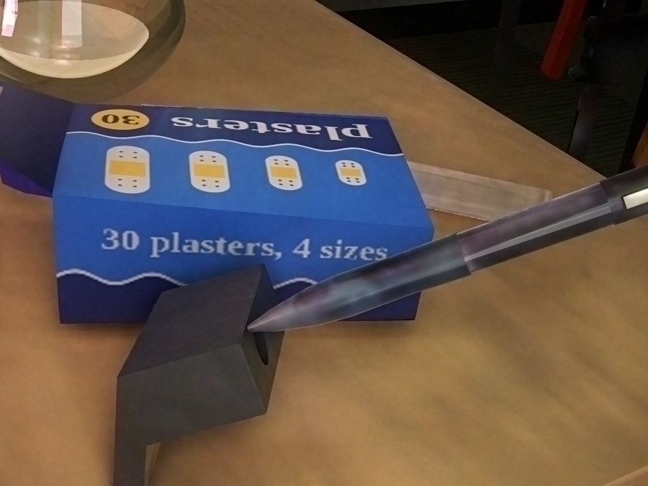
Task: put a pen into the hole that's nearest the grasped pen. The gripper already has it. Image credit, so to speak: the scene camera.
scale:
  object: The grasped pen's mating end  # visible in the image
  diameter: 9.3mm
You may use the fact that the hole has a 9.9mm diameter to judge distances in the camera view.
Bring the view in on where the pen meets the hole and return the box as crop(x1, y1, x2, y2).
crop(180, 260, 390, 470)
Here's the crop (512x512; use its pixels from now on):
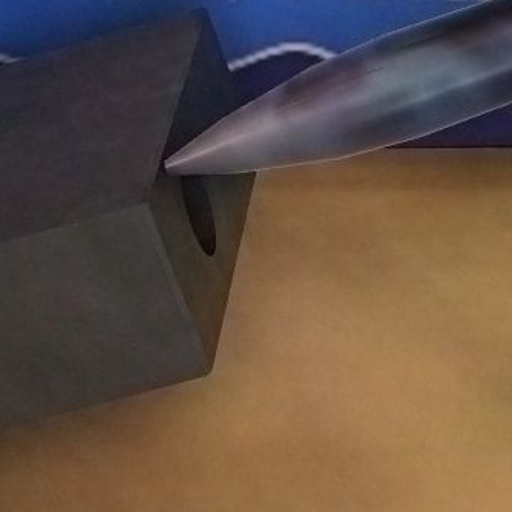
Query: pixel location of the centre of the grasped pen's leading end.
(167, 168)
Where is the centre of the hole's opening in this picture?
(198, 206)
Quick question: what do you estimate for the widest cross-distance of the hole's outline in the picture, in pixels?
103
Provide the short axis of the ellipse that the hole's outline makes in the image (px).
25
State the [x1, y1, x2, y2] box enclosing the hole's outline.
[180, 156, 216, 256]
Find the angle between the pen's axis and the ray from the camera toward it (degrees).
74.4
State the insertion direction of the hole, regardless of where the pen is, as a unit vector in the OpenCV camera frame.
[-0.95, 0.28, 0.16]
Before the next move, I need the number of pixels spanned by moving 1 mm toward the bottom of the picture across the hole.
10.6
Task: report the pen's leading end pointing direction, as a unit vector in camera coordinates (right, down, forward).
[-0.93, 0.33, 0.18]
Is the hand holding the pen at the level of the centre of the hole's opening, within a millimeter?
yes
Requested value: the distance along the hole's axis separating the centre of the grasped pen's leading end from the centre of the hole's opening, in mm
0.5
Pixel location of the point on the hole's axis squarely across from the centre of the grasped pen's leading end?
(203, 204)
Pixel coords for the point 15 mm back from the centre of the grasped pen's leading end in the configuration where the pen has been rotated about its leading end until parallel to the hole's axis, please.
(323, 124)
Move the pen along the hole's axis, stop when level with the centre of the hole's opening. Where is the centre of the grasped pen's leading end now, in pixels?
(162, 169)
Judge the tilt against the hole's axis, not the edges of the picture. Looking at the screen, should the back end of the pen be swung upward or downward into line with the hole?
downward
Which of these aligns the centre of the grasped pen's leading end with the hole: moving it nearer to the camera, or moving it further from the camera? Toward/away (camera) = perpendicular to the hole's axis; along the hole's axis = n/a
further
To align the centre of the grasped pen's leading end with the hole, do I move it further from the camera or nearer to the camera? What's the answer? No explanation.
further
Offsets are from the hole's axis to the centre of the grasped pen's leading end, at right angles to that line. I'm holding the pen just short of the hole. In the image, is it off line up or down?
up
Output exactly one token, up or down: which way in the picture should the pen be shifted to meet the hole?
down
